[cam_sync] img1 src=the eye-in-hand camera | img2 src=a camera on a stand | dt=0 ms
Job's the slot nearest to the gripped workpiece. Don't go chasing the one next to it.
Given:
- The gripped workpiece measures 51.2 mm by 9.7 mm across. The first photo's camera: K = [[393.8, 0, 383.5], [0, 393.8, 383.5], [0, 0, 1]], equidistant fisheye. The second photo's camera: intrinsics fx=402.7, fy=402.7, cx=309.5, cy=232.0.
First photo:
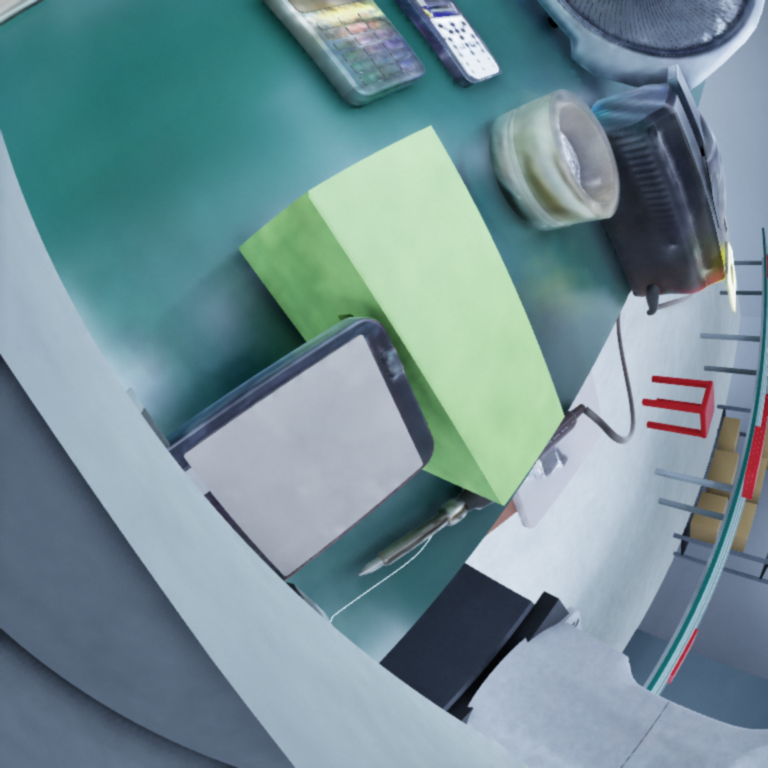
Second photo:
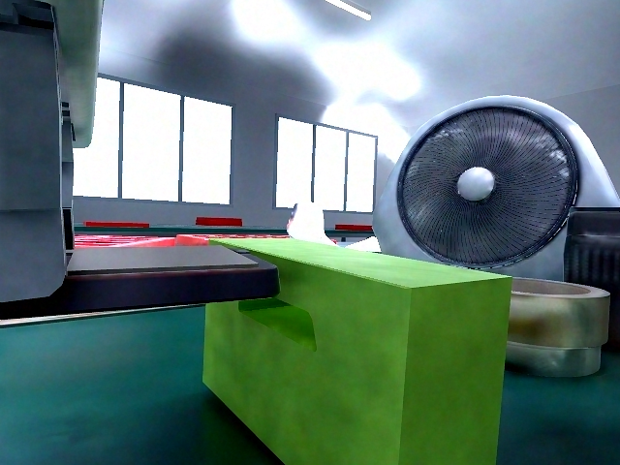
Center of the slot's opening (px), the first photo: (390, 380)
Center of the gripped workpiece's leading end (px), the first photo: (406, 389)
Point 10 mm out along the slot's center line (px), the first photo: (369, 402)
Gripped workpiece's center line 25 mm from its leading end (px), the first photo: (336, 442)
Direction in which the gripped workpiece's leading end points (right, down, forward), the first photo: [0.74, -0.54, 0.39]
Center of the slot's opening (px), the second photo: (272, 313)
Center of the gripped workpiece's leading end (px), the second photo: (259, 267)
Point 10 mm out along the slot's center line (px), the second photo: (247, 316)
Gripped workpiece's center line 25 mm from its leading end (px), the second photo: (186, 270)
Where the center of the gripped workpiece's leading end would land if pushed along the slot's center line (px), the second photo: (269, 267)
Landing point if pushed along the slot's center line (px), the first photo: (416, 378)
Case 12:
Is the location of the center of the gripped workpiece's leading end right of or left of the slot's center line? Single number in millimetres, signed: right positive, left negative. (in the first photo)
5
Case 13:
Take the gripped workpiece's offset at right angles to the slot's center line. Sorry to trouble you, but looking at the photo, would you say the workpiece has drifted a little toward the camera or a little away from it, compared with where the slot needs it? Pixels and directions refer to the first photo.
toward
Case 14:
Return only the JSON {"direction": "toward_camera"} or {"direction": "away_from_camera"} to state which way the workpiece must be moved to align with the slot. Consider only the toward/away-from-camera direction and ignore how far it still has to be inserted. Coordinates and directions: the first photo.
{"direction": "away_from_camera"}
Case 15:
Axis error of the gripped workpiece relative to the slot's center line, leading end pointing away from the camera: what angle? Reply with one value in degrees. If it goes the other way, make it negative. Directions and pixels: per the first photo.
3
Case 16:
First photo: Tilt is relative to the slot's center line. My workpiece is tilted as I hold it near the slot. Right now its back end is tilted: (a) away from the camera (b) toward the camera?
b
